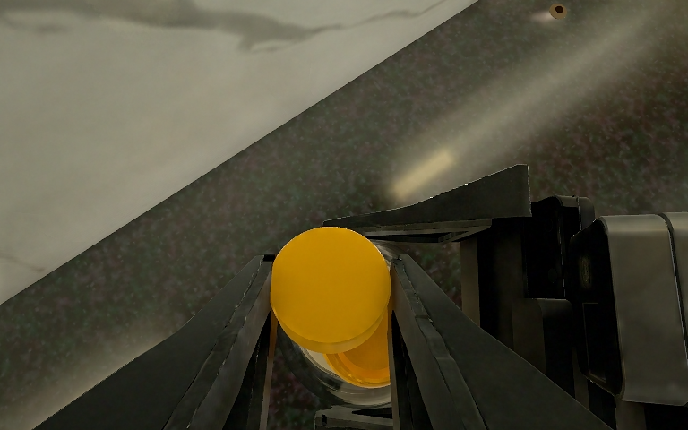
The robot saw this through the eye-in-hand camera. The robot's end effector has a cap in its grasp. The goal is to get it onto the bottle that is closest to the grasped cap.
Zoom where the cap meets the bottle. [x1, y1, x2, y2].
[170, 170, 430, 430]
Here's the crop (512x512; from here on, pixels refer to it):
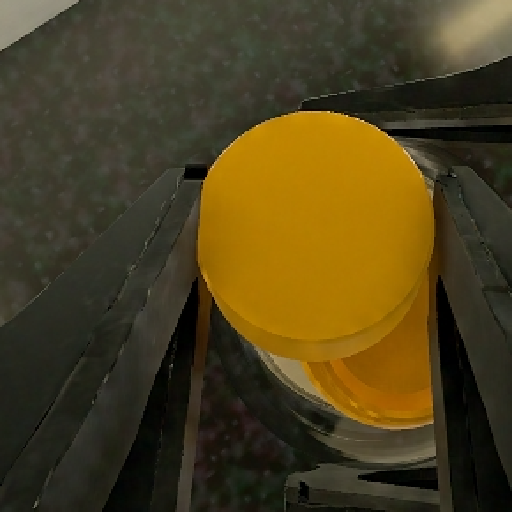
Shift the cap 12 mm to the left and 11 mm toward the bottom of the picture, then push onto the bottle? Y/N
No. That move goes the wrong way. Swing the cap's rear end 15° toward the bottom of the picture, pivoting on its leading end. Move the cap 12 mm to the right and 11 mm toward the bottom of the picture. Then slide it straight on.
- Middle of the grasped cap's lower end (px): (315, 246)
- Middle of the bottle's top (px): (403, 325)
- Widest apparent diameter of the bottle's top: 192 px
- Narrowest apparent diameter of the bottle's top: 181 px
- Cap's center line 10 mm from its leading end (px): (314, 224)
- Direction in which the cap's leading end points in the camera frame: [-0.02, 0.45, 0.89]
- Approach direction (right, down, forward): [-0.02, 0.21, 0.98]
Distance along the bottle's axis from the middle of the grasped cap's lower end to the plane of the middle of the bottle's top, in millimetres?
Unclear from nearly end-on: roughly 1 to 13 mm. A look from the side would help.
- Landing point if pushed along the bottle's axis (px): (316, 246)
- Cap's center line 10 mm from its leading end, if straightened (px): (313, 245)
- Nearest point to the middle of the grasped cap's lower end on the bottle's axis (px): (407, 329)
